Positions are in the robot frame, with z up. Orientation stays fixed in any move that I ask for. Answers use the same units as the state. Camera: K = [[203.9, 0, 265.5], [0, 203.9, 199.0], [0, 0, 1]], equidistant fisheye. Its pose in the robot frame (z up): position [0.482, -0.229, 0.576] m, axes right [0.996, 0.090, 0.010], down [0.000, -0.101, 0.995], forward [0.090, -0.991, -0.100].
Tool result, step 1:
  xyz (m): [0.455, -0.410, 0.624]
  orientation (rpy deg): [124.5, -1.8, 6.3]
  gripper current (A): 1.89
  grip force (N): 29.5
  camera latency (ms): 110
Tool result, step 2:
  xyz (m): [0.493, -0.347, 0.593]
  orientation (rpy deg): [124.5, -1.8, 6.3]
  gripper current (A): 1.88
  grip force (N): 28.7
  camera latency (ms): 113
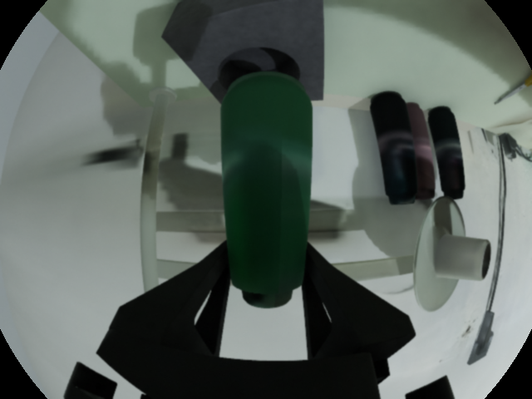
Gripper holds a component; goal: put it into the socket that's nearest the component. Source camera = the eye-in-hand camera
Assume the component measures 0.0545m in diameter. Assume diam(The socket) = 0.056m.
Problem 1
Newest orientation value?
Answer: [124.5, -1.8, 6.3]

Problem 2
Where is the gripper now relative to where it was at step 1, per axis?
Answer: [0.038, 0.063, -0.031]

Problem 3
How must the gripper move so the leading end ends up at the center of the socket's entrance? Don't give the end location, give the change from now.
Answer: [-0.005, -0.004, -0.019]

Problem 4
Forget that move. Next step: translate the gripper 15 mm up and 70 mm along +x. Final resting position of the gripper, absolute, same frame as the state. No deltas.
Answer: [0.563, -0.347, 0.608]
